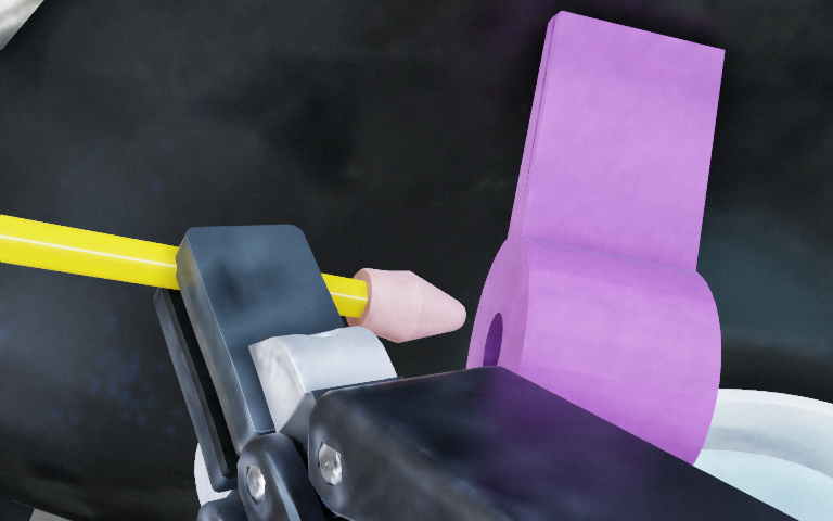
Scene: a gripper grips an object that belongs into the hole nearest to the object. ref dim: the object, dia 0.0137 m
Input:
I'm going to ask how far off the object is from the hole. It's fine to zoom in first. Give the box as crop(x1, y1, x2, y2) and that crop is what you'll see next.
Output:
crop(290, 170, 600, 480)
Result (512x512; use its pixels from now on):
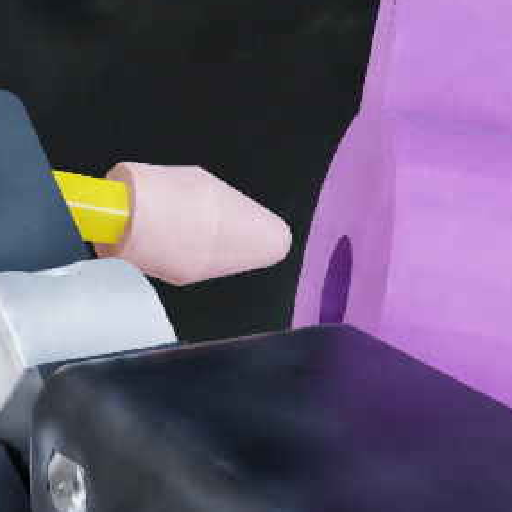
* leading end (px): [279, 241]
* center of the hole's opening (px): [335, 292]
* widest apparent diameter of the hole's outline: 118 px
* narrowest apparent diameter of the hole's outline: 26 px
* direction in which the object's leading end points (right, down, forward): [0.86, 0.17, 0.48]
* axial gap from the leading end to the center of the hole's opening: 9.9 mm
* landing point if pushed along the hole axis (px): [359, 256]
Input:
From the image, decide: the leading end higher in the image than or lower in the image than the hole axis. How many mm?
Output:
4.9 mm higher
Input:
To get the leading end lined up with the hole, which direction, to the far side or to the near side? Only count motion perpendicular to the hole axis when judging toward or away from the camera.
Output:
far side
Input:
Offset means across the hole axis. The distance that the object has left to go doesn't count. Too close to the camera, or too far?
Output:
Too close.
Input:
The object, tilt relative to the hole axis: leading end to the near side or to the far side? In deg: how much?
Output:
22° to the far side
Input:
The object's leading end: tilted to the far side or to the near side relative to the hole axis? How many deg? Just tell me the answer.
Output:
22° to the far side
